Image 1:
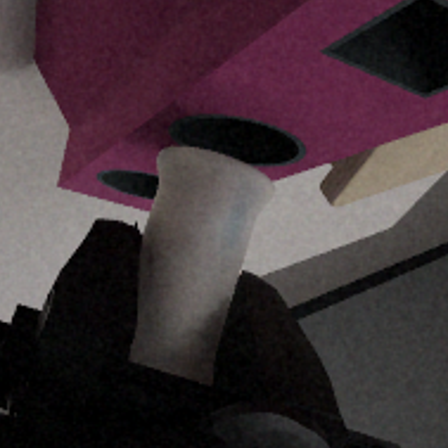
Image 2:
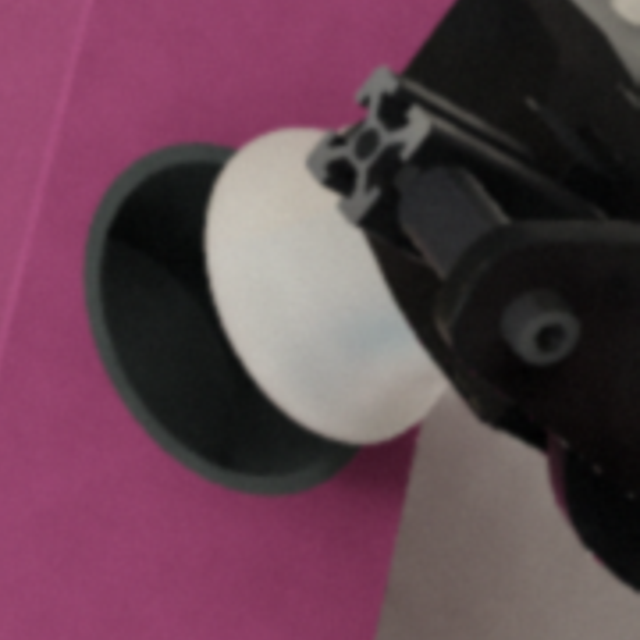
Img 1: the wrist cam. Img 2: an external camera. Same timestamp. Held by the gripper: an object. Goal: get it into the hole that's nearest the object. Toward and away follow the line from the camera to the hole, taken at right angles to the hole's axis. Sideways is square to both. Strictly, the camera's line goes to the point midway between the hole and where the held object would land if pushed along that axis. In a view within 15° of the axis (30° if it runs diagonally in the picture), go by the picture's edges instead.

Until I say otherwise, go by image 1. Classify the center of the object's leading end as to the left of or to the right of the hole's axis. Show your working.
Leading end at x=217, y=171, hole at x=237, y=143
Gap along the axis ≈ 8.0 mm
Pushed straight in, it lands at x=222, y=140
Its miss has a component of 14.4 px to the left
Scale that way ≈ 4.08 px/mm
Offset = 14.4 / 4.08 = 3.5 mm
Answer: Left
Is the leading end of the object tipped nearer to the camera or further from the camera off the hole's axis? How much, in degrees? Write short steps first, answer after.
If it were straight, the object would be seen about 73° from end-on
It's seen about 73° from end-on
Its back end leans 73 - 73 = 0°
Answer: 0°
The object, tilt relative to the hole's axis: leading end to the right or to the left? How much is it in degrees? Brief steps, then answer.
Leading end at x=217, y=171
30 mm back along its center line: x=180, y=289
If it were straight, that would be at x=196, y=293
The difference has a component of 16.6 px to the left
At about 4.27 px/mm, that's 16.6 / 4.27 = 3.9 mm
Its back end leans asin(3.9 / 30) = 7° that way, so its leading end points to the right
Answer: Right, 7°
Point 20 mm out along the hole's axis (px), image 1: x=223, y=221
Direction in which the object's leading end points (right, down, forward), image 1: [0.29, -0.94, 0.19]
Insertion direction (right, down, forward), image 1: [0.16, -0.97, 0.19]
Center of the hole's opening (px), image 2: x=235, y=318
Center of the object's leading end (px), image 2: x=319, y=289
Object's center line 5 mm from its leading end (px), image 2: x=359, y=272
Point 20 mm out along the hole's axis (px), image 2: x=372, y=245
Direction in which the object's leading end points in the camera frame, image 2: [-0.61, 0.29, 0.74]
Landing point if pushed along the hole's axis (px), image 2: x=265, y=318
